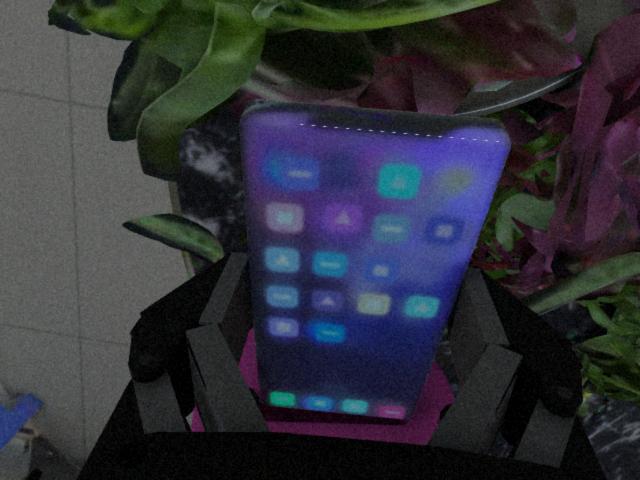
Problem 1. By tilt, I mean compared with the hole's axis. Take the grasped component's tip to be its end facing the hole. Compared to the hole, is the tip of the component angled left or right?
Left.
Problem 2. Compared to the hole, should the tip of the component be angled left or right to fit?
Right.
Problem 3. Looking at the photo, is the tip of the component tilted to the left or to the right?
To the left.
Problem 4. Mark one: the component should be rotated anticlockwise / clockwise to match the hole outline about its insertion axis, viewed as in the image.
anticlockwise
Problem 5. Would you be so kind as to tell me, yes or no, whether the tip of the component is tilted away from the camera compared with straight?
Yes
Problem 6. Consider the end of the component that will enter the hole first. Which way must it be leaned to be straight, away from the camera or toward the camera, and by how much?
Toward the camera, 2°
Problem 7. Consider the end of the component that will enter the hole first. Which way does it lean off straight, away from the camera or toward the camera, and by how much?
Away from the camera, 2°
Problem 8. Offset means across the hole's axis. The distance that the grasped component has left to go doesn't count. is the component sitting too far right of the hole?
yes
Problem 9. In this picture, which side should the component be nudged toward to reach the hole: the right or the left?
It should be nudged toward the left.
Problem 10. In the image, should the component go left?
Yes
